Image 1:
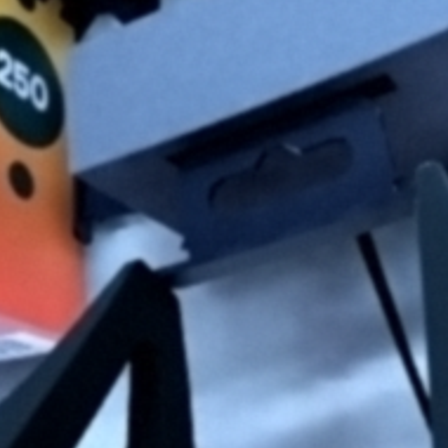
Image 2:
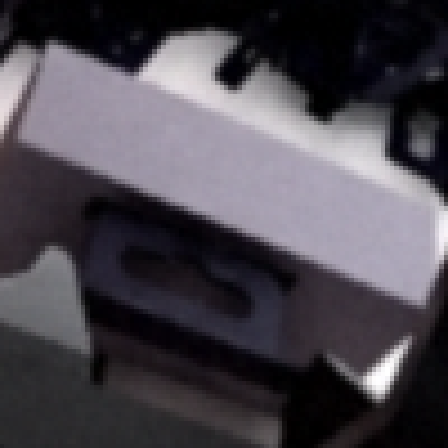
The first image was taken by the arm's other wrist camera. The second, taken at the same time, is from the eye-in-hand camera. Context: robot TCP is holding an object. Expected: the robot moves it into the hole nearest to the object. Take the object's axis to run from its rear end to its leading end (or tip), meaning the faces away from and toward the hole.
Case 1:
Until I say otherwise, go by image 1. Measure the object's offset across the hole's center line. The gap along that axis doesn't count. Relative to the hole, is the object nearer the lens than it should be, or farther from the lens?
Nearer

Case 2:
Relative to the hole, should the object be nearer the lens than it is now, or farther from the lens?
Farther

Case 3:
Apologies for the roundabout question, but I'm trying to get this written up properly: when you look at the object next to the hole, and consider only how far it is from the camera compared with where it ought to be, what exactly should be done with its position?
Move it farther from the camera

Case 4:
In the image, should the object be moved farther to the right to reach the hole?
Yes
